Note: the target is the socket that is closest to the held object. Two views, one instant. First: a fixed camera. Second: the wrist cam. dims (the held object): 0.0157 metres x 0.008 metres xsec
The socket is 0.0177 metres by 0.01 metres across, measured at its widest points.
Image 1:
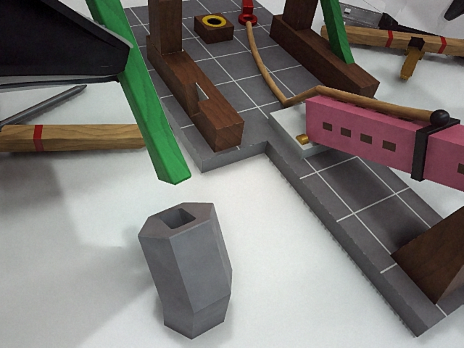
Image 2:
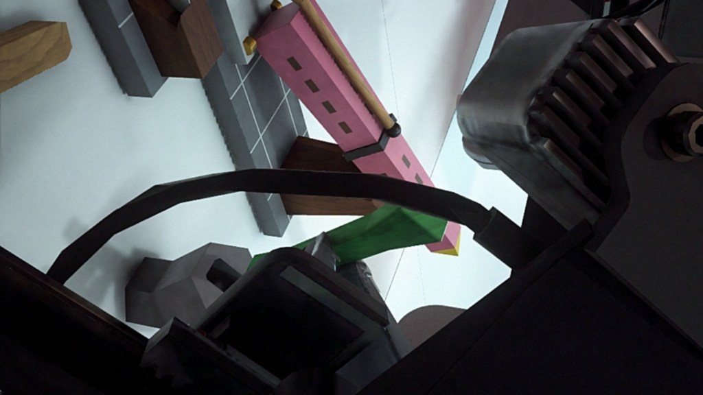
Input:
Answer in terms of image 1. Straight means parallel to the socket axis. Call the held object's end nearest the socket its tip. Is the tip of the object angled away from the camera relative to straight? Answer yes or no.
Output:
no

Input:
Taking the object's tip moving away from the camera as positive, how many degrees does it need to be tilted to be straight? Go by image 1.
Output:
1.7°

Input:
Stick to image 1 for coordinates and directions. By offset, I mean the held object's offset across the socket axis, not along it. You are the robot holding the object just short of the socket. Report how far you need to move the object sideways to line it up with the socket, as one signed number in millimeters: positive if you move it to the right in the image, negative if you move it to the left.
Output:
-4 mm

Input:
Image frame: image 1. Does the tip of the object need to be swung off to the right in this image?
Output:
No.

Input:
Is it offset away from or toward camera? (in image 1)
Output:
Toward

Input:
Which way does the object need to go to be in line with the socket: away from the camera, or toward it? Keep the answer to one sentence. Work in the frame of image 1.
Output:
It needs to go away from the camera.
